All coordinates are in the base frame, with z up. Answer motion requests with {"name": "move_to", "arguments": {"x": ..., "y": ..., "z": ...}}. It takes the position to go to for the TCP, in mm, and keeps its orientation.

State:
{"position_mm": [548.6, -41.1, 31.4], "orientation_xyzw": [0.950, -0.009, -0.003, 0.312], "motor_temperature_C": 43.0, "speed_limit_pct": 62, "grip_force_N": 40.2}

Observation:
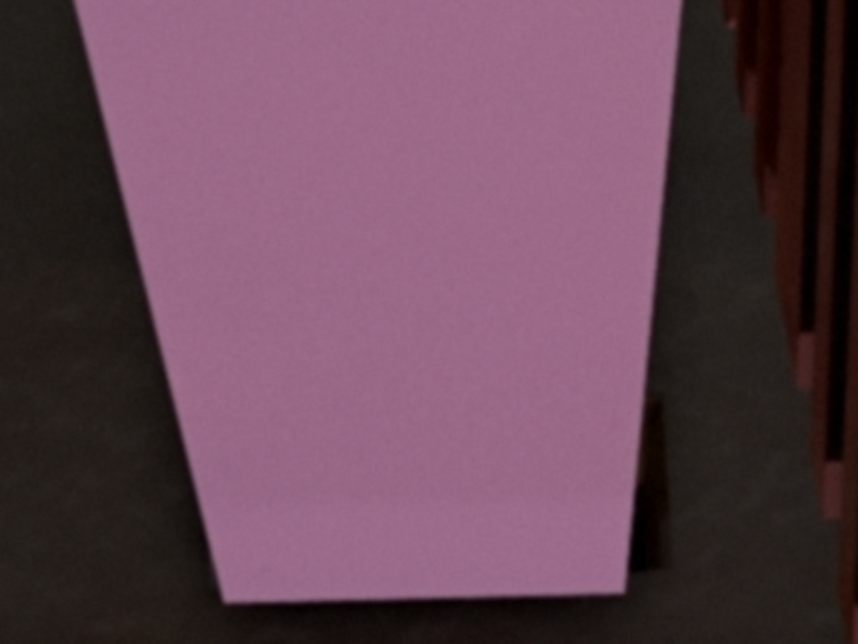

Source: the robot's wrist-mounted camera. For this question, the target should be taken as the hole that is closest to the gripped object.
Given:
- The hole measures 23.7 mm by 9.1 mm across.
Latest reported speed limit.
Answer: 62%
